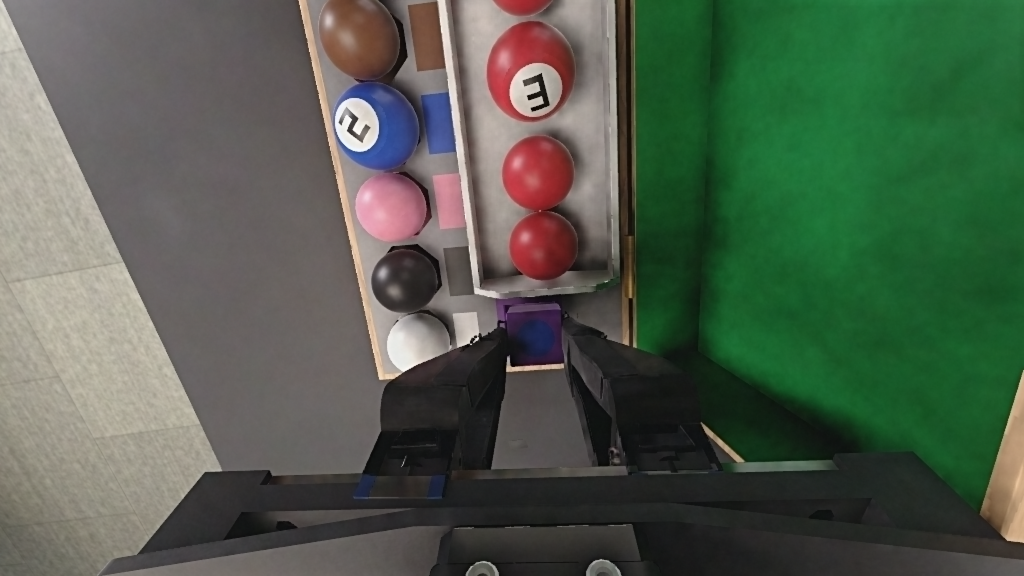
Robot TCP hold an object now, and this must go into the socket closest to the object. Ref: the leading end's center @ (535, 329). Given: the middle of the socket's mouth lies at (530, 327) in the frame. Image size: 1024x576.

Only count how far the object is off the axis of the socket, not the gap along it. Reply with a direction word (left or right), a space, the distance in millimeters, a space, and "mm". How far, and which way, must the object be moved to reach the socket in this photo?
left 2.3 mm

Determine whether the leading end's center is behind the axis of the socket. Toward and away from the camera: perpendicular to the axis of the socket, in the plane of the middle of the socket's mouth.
No

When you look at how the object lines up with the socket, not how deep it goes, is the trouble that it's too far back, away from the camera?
No

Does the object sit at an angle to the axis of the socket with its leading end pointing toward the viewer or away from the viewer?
Away

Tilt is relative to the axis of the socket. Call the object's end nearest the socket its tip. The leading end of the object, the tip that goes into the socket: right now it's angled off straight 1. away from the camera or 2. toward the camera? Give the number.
1

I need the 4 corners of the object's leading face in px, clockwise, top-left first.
(509, 306), (558, 303), (561, 351), (513, 354)

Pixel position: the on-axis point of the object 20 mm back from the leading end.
(535, 337)

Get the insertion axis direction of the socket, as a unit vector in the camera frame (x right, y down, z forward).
[0.05, -0.29, 0.96]

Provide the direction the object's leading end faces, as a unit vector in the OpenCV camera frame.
[0.06, -0.07, 1.00]

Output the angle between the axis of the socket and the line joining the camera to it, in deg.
22.5 degrees

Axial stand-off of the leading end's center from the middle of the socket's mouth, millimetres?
16.4 mm

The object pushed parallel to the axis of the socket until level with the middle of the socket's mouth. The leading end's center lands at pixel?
(535, 316)

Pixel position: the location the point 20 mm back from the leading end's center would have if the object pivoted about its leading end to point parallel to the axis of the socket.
(536, 348)
